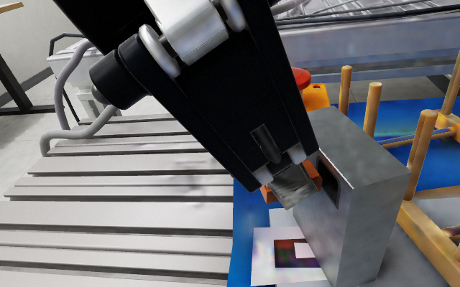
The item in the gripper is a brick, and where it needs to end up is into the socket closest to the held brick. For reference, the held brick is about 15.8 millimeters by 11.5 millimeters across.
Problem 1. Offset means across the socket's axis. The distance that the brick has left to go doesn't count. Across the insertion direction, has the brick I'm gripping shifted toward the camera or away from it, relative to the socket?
It has shifted away from the camera.
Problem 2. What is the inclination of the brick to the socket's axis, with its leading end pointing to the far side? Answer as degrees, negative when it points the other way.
3
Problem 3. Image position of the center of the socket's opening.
(327, 180)
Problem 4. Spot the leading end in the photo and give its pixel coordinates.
(315, 174)
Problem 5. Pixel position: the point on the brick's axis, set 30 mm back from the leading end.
(264, 185)
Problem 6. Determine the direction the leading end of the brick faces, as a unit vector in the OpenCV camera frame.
[0.97, -0.19, 0.14]
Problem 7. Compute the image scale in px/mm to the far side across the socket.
0.7
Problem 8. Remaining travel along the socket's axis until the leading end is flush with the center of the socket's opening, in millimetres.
2.9 mm
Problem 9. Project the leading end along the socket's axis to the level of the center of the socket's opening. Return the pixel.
(320, 172)
